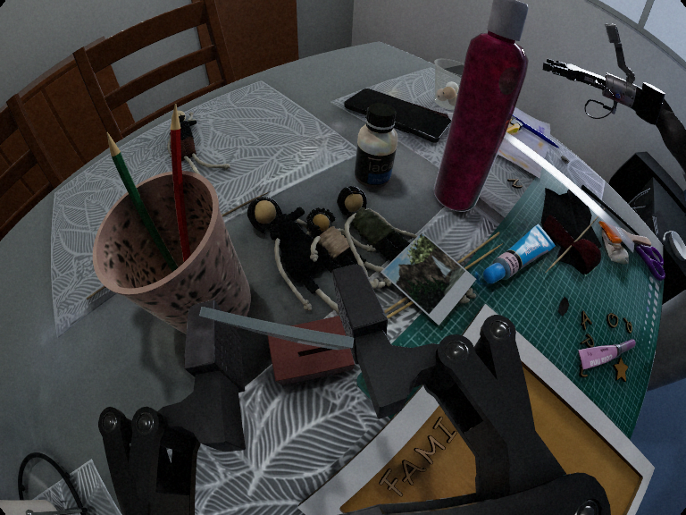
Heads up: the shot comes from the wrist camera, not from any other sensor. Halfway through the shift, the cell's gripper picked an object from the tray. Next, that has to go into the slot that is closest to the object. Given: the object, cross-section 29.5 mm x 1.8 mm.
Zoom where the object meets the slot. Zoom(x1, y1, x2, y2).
zoom(270, 240, 390, 360)
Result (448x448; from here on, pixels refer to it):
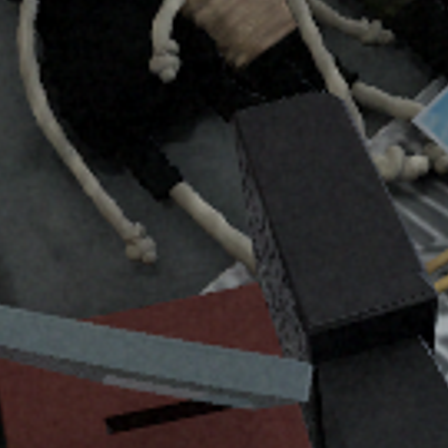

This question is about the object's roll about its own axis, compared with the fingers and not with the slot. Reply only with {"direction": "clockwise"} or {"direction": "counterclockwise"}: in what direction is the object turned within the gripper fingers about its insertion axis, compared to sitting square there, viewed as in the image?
{"direction": "clockwise"}

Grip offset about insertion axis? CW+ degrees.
+24.9°

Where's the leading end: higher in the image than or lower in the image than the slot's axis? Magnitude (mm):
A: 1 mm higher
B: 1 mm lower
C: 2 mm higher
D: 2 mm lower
C

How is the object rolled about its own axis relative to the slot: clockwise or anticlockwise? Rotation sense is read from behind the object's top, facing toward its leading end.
Clockwise

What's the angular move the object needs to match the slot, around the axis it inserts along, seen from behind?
22.9 degrees counterclockwise

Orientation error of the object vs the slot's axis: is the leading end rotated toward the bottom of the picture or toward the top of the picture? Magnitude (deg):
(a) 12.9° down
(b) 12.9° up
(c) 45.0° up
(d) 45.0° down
b

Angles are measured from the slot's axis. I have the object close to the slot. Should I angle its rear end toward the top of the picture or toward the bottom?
Top

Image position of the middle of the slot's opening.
(182, 410)

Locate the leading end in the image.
(179, 392)

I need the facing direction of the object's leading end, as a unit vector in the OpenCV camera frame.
[-0.03, 0.31, 0.95]

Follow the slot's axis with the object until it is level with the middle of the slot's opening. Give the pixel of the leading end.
(180, 399)

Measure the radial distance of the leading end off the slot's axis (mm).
2 mm

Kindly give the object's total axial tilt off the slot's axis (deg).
12.9°
